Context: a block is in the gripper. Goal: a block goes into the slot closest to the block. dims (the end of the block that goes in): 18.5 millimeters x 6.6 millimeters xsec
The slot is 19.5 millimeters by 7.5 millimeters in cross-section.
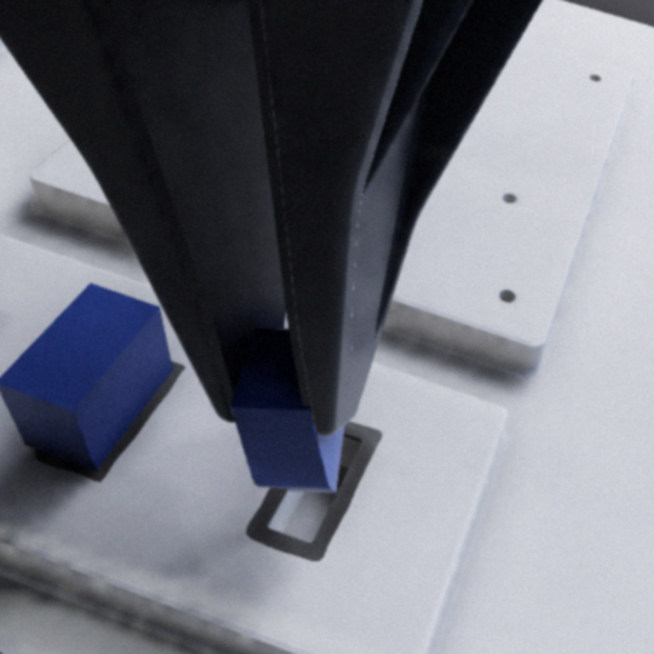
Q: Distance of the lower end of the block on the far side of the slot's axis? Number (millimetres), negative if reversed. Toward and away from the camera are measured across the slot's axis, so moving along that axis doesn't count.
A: 0.4
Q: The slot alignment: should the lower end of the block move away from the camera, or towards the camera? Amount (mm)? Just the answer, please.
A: towards, 0.4 mm
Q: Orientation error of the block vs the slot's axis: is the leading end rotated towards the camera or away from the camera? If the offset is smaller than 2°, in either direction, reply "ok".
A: away
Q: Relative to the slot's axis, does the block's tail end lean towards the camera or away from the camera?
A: towards
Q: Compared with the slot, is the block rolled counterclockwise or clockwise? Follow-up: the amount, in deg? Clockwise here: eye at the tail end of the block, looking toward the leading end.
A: counterclockwise, 16°
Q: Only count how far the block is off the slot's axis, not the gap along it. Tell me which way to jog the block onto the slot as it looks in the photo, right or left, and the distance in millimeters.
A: Left, 0.7 millimeters
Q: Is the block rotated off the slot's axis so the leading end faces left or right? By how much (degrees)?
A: right, 12°
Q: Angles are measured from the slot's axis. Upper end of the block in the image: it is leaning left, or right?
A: left
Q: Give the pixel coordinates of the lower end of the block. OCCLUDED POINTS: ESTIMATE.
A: (321, 427)
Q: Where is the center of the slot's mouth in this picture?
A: (317, 481)
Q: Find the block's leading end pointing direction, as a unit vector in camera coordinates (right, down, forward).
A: [0.01, 0.44, 0.90]
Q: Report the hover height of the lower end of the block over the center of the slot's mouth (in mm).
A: 14.8 mm
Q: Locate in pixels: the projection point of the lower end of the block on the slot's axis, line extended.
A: (317, 430)
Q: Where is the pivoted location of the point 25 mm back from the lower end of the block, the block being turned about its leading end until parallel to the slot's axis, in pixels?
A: (322, 315)
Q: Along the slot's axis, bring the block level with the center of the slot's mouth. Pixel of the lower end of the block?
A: (321, 478)
